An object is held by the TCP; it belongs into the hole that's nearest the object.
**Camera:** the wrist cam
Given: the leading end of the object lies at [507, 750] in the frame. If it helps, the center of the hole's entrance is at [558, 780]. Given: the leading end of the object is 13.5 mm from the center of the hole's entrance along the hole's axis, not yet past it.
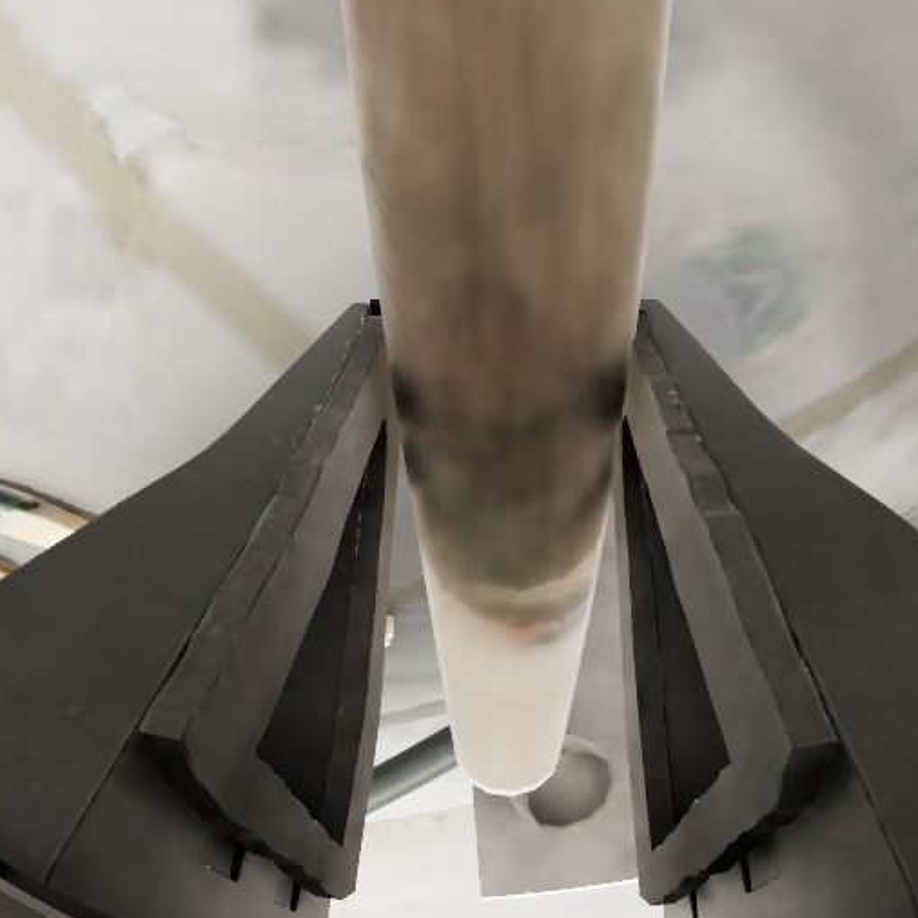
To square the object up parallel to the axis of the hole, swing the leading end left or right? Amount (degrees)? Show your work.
Leading end at [507, 750]
50 mm back along its center line: [501, 688]
If it were straight, that would be at [447, 699]
The difference has a component of 52.1 px right
At about 4.82 px/mm, that's 52.1 / 4.82 = 10.8 mm
Its back end leans asin(10.8 / 50) = 12° that way, so its leading end points left
=> 12° right

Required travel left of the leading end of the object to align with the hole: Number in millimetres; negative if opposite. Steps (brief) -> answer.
Leading end at [507, 750], hole at [558, 780]
Gap along the axis ≈ 13.5 mm
Pushed straight in, it lands at [520, 760]
Its miss has a component of 37.5 px left
Scale that way ≈ 3.81 px/mm
Offset = 37.5 / 3.81 = 9.8 mm
=> -9.8

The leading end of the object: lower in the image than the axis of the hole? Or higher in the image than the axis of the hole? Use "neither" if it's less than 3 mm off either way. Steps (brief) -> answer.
Leading end at [507, 750], hole at [558, 780]
Gap along the axis ≈ 13.5 mm
Pushed straight in, it lands at [520, 760]
Its miss has a component of 22.1 px up in the image
Scale that way ≈ 3.42 px/mm
Offset = 22.1 / 3.42 = 6.5 mm
=> higher

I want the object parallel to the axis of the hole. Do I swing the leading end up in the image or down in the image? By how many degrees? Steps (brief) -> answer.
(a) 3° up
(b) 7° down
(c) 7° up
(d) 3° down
Leading end at [507, 750]
50 mm back along its center line: [501, 688]
If it were straight, that would be at [447, 699]
The difference has a component of 9.6 px up in the image
At about 4.4 px/mm, that's 9.6 / 4.4 = 2.2 mm
Its back end leans asin(2.2 / 50) = 3° that way, so its leading end points down in the image
=> a

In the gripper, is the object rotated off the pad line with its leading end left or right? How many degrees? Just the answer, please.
1° right

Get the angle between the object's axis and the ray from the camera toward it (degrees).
16

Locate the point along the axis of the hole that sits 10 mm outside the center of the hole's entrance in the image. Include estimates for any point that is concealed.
[550, 773]
